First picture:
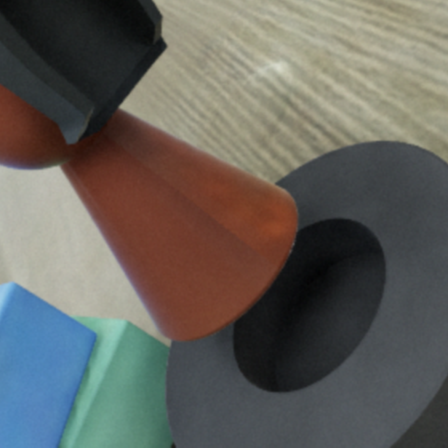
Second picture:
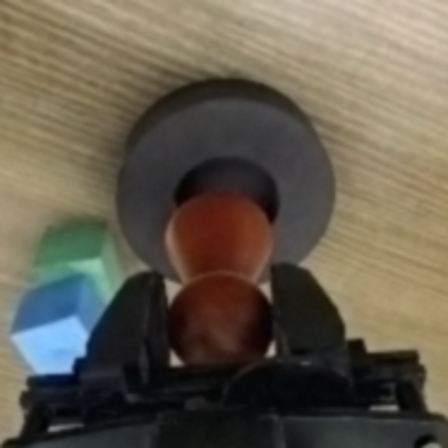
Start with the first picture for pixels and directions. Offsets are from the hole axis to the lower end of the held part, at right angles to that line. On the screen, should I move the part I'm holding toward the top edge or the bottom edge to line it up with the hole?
top

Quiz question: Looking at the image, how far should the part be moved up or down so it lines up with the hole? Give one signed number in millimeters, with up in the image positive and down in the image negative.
+3.9 mm

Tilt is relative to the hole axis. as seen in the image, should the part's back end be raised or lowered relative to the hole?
it should be lowered.

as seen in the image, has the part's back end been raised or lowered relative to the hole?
it's been raised.

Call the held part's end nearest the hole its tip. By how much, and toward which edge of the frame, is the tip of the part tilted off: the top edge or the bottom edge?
5° toward the bottom edge

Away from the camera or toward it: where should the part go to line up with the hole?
Toward it

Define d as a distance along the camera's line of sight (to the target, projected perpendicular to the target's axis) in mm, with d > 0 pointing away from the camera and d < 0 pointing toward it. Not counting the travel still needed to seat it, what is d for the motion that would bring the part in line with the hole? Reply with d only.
-3.3

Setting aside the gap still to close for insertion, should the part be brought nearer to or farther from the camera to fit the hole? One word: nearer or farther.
nearer

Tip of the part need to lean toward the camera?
No
